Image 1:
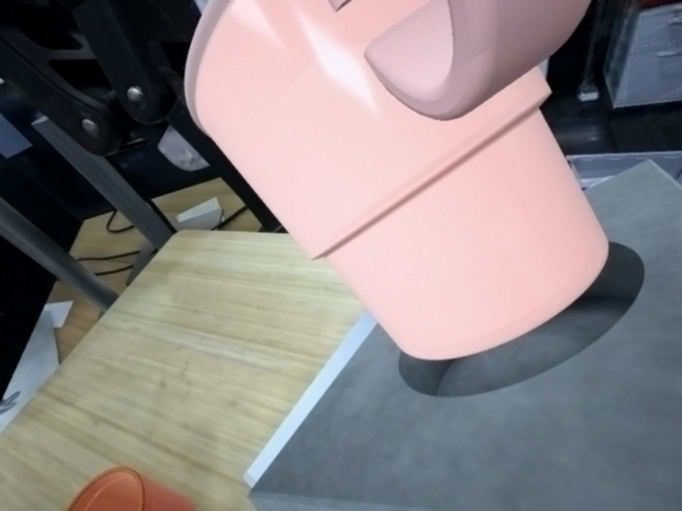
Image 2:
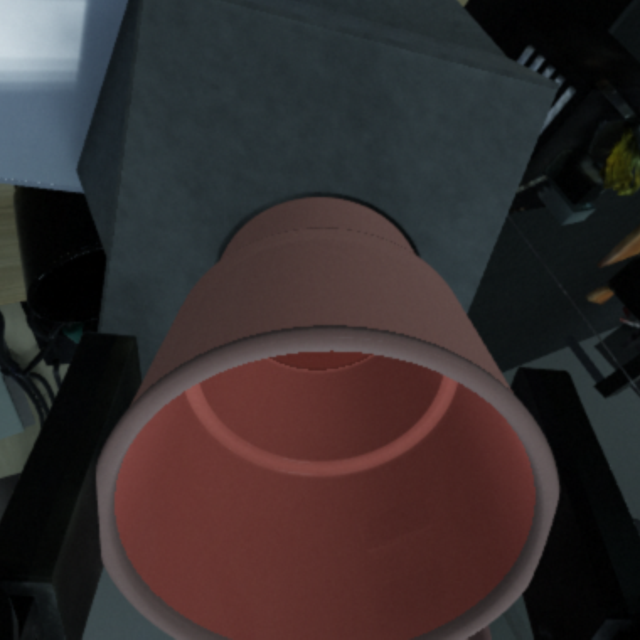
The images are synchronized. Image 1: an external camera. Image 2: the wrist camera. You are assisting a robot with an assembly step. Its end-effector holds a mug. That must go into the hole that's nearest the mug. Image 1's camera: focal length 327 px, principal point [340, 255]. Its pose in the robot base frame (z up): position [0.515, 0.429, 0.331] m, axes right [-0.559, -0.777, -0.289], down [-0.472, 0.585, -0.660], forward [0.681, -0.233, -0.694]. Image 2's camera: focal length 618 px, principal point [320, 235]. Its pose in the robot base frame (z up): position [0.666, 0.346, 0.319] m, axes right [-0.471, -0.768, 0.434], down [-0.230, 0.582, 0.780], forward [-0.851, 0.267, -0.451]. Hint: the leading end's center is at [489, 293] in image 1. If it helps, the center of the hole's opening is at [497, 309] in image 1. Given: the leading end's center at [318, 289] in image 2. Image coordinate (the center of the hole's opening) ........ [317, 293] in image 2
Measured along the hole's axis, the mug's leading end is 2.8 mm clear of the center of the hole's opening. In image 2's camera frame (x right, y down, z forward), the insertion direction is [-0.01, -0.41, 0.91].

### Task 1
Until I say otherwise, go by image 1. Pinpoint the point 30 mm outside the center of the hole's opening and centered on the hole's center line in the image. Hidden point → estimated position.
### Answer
[418, 196]
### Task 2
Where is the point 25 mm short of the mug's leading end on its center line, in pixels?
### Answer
[426, 201]
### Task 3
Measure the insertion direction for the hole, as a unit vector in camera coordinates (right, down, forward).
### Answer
[0.58, 0.81, 0.04]
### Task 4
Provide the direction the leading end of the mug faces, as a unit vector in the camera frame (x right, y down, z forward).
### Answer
[0.58, 0.82, 0.05]
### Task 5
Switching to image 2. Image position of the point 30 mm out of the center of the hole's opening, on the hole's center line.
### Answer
[318, 370]
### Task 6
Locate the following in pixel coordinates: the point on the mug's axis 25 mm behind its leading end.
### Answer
[320, 352]
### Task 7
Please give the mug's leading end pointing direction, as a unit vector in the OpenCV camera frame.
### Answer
[-0.02, -0.41, 0.91]
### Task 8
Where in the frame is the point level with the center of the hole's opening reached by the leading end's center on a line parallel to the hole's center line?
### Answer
[318, 283]
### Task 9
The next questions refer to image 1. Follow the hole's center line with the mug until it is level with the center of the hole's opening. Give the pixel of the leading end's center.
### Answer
[496, 303]
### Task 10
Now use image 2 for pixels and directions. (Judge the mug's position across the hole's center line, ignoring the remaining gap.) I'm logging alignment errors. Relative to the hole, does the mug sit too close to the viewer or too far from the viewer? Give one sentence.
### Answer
It sits too close to the viewer.
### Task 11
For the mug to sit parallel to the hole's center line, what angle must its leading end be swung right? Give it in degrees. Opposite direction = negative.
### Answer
1
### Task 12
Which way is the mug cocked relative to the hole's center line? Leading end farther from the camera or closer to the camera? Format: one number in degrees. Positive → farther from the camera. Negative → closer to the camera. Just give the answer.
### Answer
0
